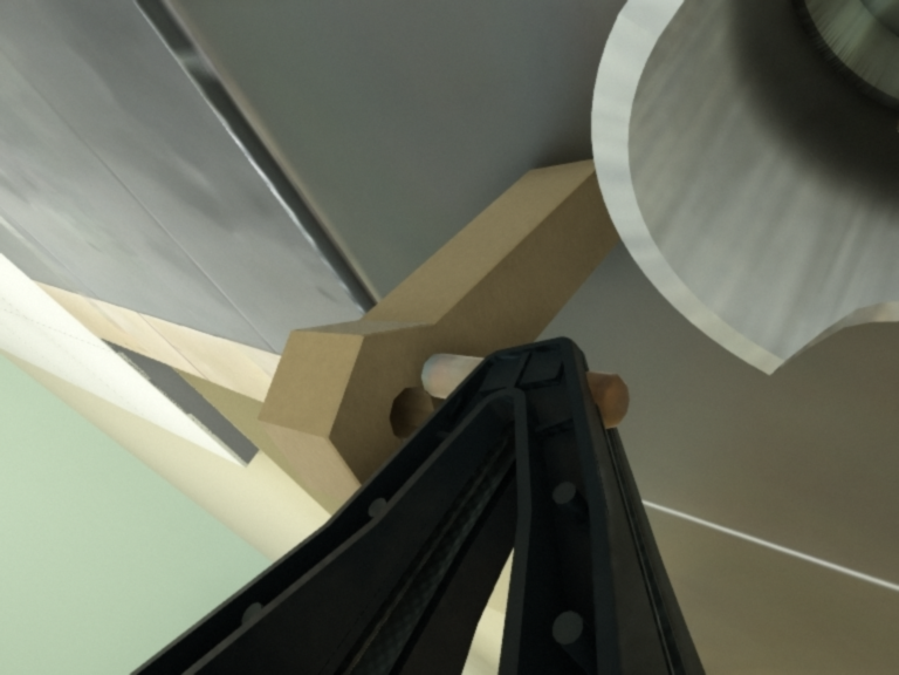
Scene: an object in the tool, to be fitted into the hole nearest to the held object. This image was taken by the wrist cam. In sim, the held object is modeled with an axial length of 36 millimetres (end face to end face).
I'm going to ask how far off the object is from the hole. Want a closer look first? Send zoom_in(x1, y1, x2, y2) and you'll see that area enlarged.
zoom_in(300, 270, 530, 500)
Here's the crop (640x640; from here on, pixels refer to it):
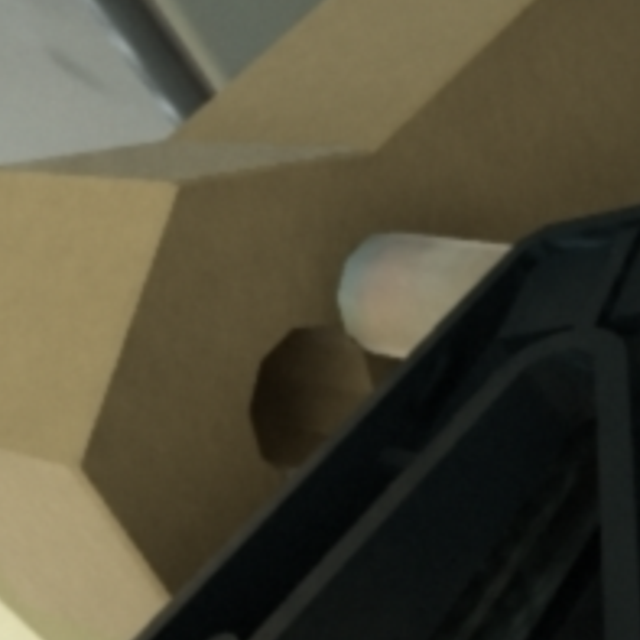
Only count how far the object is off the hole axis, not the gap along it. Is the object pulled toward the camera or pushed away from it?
pushed
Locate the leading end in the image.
[377, 290]
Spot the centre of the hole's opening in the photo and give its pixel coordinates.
[313, 403]
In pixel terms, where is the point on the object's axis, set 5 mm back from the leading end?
[432, 299]
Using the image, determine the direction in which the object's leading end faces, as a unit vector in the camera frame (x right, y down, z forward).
[-0.66, -0.06, 0.75]
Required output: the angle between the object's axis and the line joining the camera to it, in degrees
41.0
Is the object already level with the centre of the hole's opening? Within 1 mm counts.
Yes
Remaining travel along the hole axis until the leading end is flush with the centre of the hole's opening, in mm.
1 mm
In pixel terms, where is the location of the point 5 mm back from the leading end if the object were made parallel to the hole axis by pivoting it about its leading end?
[432, 297]
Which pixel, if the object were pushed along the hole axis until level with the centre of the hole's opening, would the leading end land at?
[371, 290]
